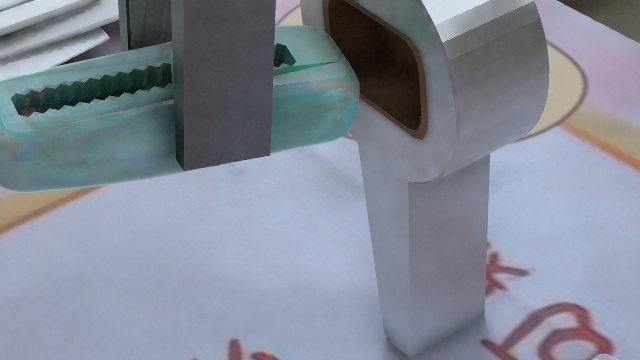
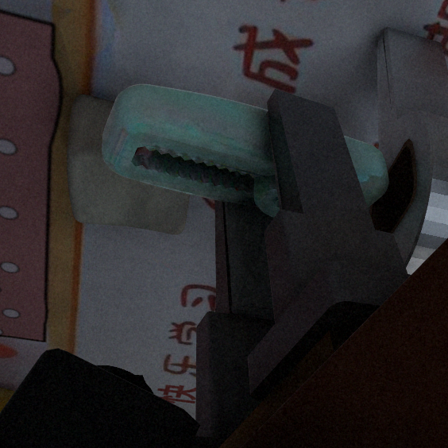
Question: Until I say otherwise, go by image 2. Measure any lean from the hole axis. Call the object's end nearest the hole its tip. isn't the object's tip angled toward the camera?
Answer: no
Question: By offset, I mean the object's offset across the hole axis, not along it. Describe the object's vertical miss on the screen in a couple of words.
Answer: Too far up
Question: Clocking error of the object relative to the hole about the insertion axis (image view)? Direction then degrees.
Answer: CW 7 deg
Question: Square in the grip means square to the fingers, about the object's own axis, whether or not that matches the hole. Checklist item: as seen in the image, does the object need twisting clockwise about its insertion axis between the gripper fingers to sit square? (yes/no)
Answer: No
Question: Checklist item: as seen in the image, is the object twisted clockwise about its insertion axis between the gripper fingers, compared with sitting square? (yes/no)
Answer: Yes
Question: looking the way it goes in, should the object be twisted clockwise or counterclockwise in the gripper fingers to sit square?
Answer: counterclockwise
